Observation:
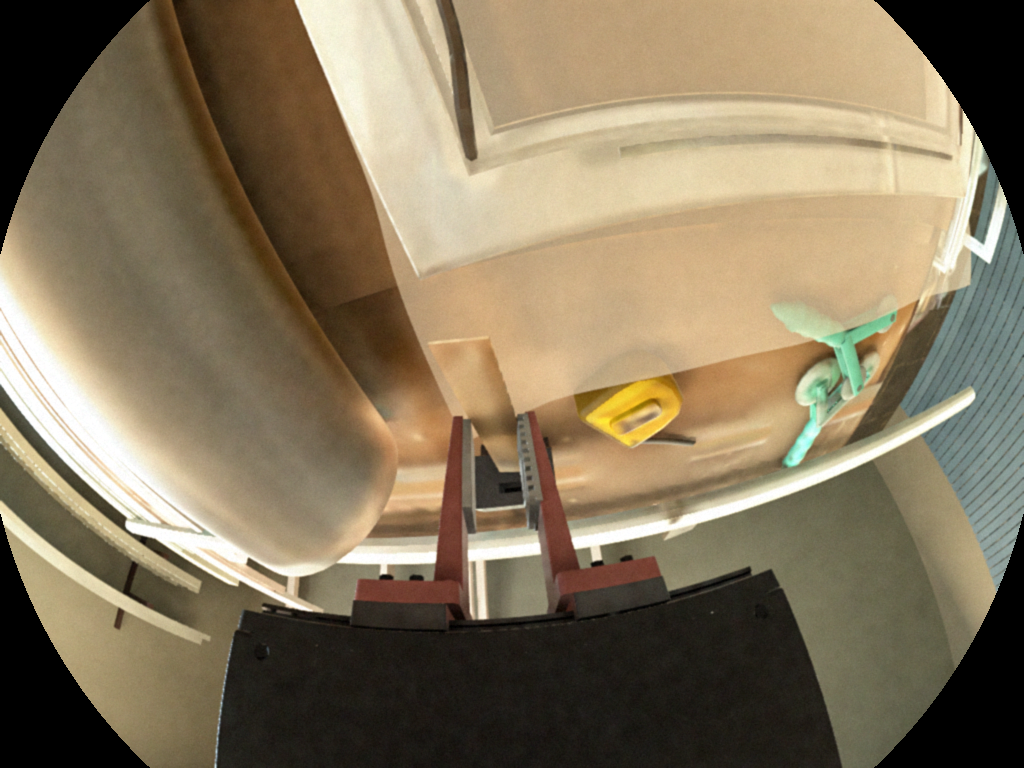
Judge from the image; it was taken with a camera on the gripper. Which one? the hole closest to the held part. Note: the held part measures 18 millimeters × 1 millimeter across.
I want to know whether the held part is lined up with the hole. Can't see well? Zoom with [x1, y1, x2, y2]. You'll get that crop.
[470, 410, 570, 510]
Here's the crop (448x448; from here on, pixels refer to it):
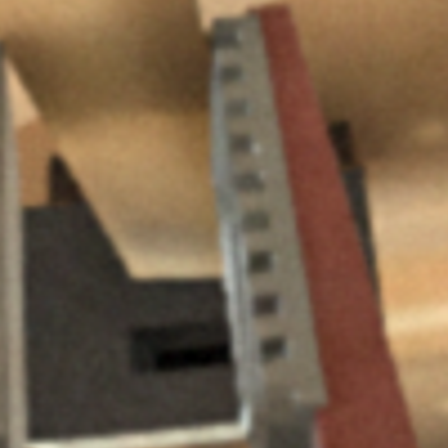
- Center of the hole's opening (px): [216, 342]
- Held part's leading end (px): [210, 271]
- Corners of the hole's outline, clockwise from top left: [127, 329], [300, 308], [306, 354], [132, 375]
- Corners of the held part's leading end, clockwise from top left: [134, 269], [288, 265], [287, 273], [134, 277]
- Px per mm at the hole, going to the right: 7.5
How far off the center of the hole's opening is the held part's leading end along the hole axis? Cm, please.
Unclear when looking along the axis: probably 1.3 to 3.6 cm. A side view would settle it.
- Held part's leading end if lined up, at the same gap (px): [196, 316]
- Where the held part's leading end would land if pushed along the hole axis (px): [228, 303]
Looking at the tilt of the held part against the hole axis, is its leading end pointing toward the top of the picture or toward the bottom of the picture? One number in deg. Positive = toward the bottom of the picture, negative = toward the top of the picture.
12
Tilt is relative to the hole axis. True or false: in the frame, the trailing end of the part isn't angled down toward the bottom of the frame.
True
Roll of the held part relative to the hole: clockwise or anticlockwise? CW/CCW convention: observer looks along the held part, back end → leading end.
Clockwise
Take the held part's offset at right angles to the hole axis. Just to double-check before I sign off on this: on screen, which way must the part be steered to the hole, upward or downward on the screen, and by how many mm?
Downward, 5 mm
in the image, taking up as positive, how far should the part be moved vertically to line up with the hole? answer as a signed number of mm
-5 mm
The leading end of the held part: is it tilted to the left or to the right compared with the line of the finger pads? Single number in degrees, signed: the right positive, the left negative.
11
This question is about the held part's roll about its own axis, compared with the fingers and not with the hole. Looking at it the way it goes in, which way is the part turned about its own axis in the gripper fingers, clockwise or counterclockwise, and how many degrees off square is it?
7° clockwise
